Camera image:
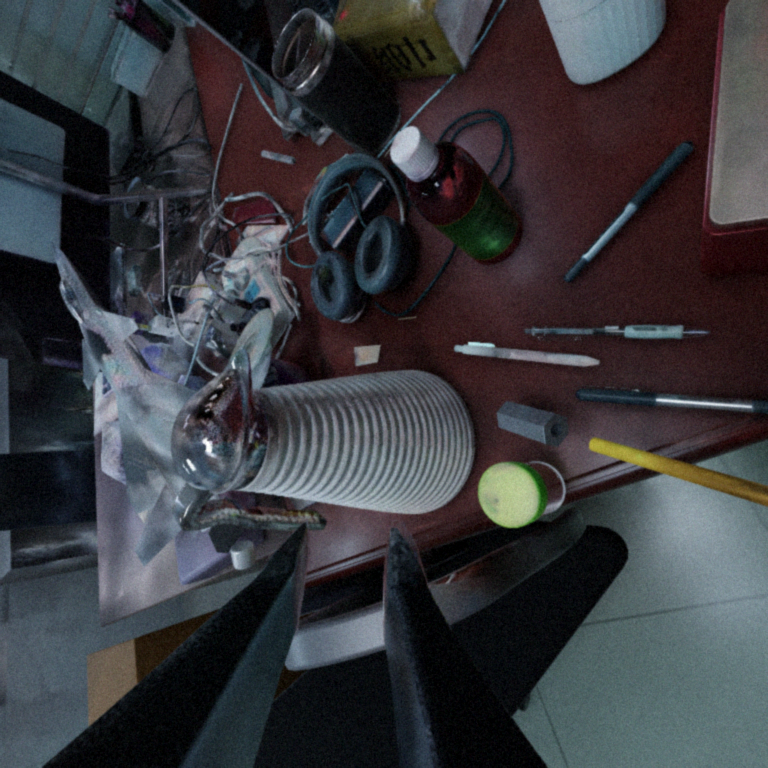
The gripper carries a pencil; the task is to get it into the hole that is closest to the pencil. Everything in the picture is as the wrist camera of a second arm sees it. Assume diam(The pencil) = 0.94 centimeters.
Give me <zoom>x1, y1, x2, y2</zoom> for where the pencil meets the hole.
<zoom>540, 380, 660, 500</zoom>
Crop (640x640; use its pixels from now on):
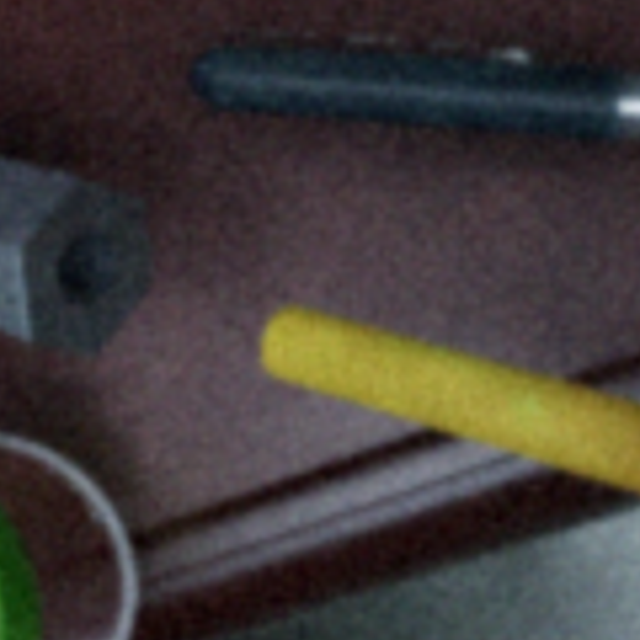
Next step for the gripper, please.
Move the pencil 2 mm toward the top of the picture. Then slide it straight in.
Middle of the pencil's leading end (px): (288, 341)
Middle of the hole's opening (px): (87, 268)
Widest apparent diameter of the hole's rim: 78 px
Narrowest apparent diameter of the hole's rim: 56 px
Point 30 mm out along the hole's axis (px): (275, 325)
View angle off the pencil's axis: 55.0°
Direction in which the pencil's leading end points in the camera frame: [-0.42, -0.13, 0.90]
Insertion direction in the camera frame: [-0.39, -0.13, 0.91]
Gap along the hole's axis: 32 mm
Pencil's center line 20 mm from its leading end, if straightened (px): (438, 388)
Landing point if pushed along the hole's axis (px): (84, 278)
